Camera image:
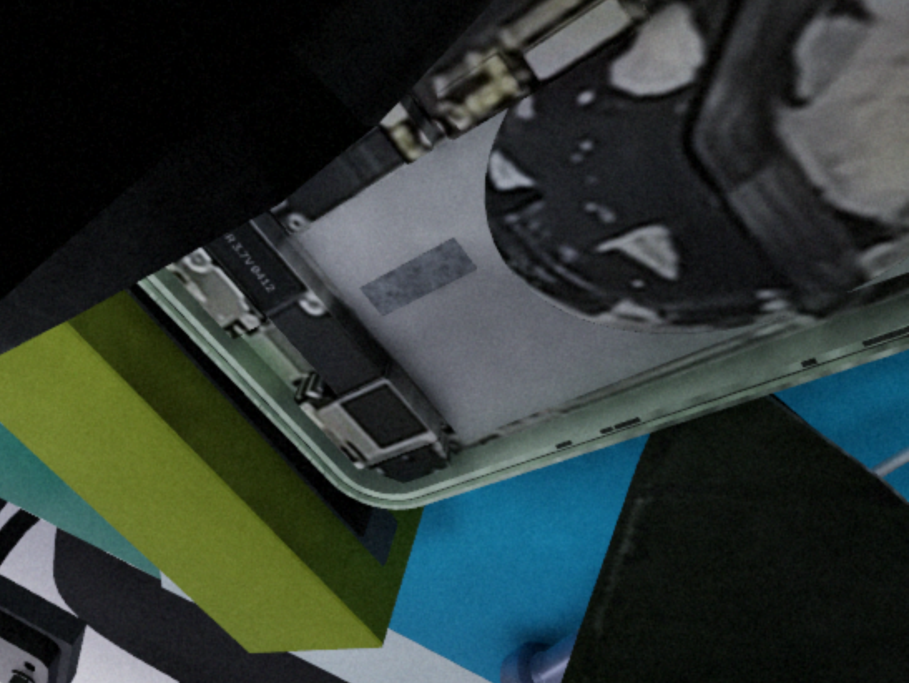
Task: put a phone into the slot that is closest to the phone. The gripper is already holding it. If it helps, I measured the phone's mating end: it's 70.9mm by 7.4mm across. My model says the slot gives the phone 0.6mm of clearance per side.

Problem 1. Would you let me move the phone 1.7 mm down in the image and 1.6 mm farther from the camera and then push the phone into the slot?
No. Swing the phone's back end 4° down in the image and 6° closer to the camera, pivoting on its leading end. Then make that move, and guide it straight in.
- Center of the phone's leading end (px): [243, 373]
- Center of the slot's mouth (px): [244, 384]
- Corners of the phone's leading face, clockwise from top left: [129, 231], [353, 470], [345, 502], [108, 255]
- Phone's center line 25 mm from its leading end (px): [361, 311]
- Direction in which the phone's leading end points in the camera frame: [-0.72, 0.40, 0.57]
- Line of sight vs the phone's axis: 51°
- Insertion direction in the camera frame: [-0.68, 0.32, 0.66]
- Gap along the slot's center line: 2.2 mm
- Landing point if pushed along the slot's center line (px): [234, 377]
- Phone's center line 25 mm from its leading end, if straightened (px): [356, 325]
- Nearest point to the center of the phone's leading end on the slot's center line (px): [253, 380]
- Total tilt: 7°
